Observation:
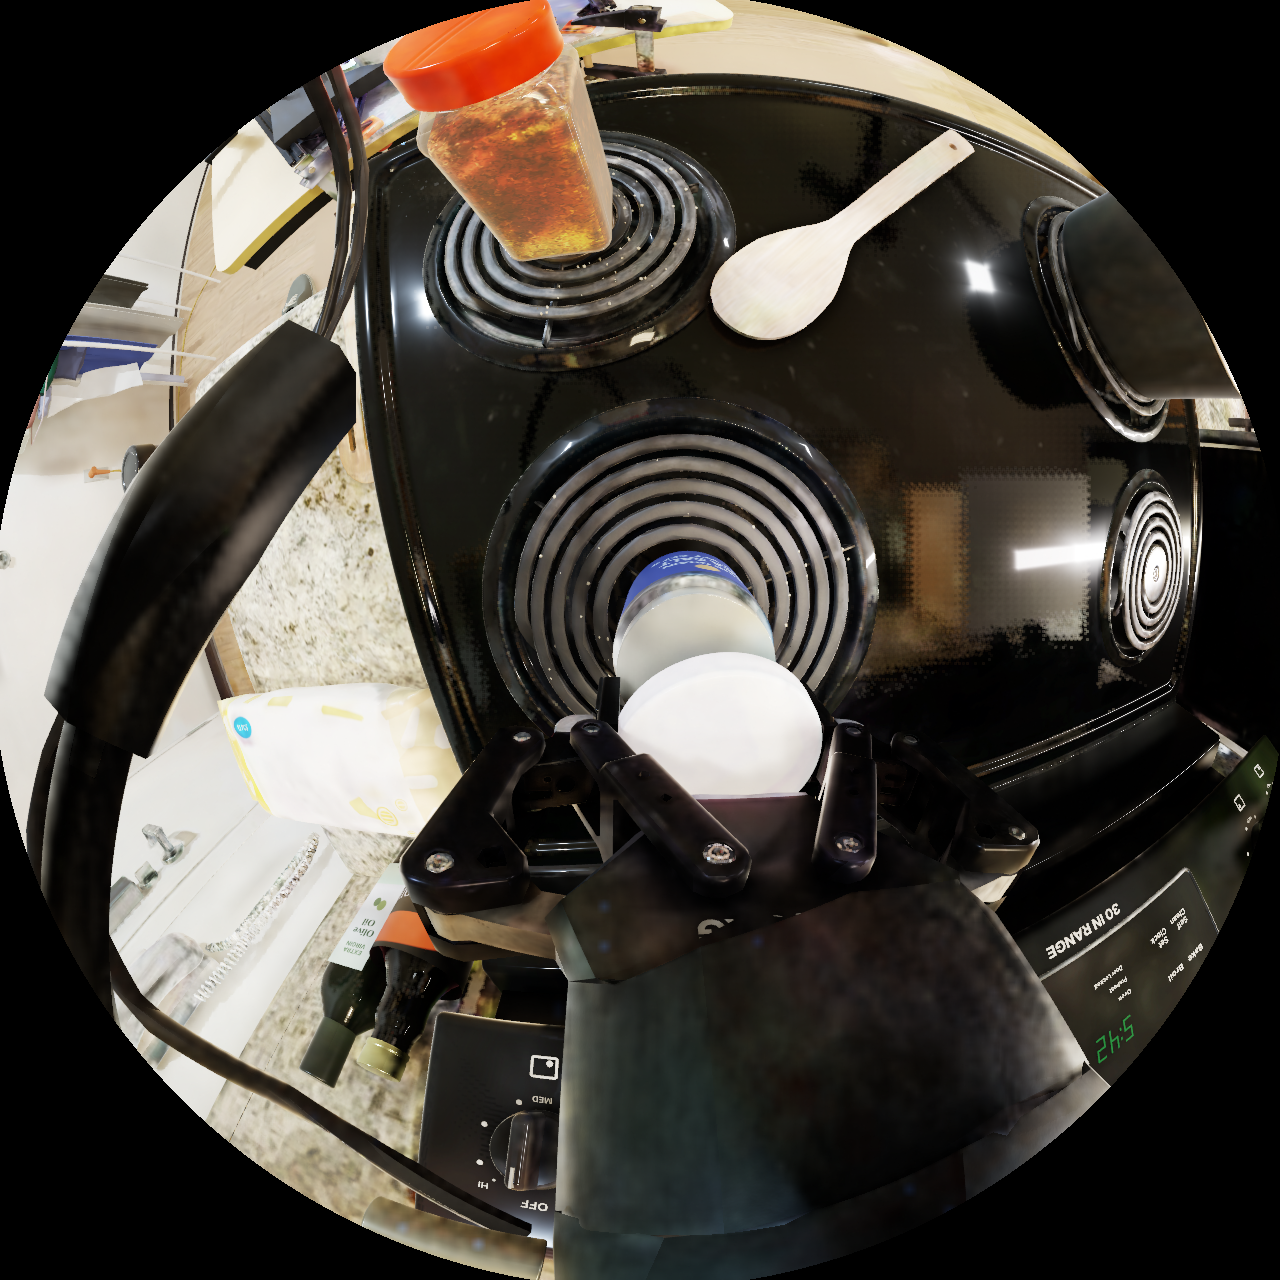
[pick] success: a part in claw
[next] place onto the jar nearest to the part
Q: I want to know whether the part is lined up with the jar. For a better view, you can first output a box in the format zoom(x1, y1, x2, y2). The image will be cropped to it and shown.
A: zoom(520, 510, 920, 910)
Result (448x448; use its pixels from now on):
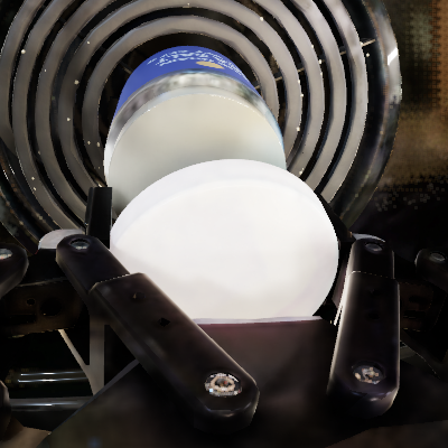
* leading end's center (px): (219, 259)
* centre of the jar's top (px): (198, 182)
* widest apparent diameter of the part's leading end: 228 px
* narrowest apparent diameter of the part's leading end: 174 px
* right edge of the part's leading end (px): (328, 232)
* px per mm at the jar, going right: 3.1
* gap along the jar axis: 26 mm
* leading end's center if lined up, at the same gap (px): (205, 218)
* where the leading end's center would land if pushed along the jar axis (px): (210, 219)
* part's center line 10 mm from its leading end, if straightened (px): (222, 279)
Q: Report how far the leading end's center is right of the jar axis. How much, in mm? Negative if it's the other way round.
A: +1
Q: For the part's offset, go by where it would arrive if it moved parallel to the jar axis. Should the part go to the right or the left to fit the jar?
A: It should go to the left.
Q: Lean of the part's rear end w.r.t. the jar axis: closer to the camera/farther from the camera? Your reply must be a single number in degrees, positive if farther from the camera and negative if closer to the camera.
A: +8
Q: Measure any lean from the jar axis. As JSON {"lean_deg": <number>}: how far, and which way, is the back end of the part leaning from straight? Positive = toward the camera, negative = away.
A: {"lean_deg": -8}
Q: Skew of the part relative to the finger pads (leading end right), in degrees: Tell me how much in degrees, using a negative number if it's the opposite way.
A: -1
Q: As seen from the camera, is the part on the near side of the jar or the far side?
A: far
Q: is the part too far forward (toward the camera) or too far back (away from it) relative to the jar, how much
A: too far back, 14 mm
